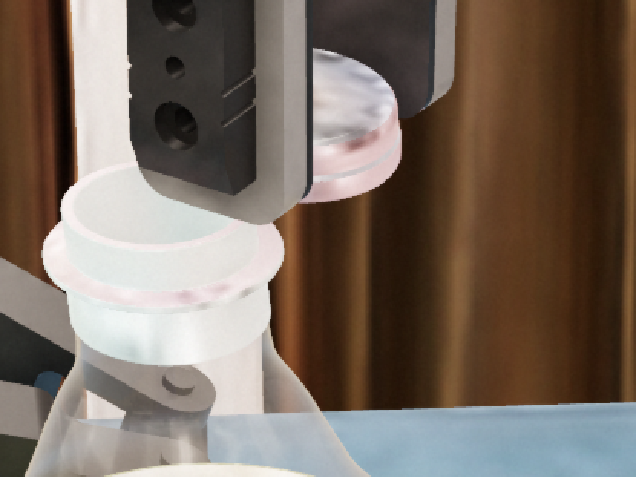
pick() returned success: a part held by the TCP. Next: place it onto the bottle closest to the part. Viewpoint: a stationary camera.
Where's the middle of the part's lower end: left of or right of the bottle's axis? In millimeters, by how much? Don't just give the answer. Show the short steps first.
Lower end at (289, 148), bottle at (157, 202)
Gap along the axis ≈ 6.4 mm
Pushed straight on, it lands at (290, 192)
Its miss has a component of 133.0 px right
Scale that way ≈ 7.8 px/mm
Offset = 133.0 / 7.8 = 17.1 mm
So: Right, 17.1 mm
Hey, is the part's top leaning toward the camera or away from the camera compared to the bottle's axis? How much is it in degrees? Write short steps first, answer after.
If it were straight, the part would be seen about 62° from end-on
It's seen about 61° from end-on
Its top leans 62 - 61 = 1° toward the camera, so its lower end points away from the camera
So: Toward, 1°
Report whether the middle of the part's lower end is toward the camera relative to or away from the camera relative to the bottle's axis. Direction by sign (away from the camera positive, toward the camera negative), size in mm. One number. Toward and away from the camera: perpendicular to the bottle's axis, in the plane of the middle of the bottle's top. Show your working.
Lower end at (289, 148), bottle at (157, 202)
Gap along the axis ≈ 6.4 mm
Pushed straight on, it lands at (290, 192)
Its miss has a component of 7.0 px away from the camera
Scale that way ≈ 3.73 px/mm
Offset = 7.0 / 3.73 = 1.9 mm
So: 1.9
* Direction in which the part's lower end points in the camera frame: [-0.06, 0.87, 0.49]
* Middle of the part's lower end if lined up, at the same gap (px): (156, 158)
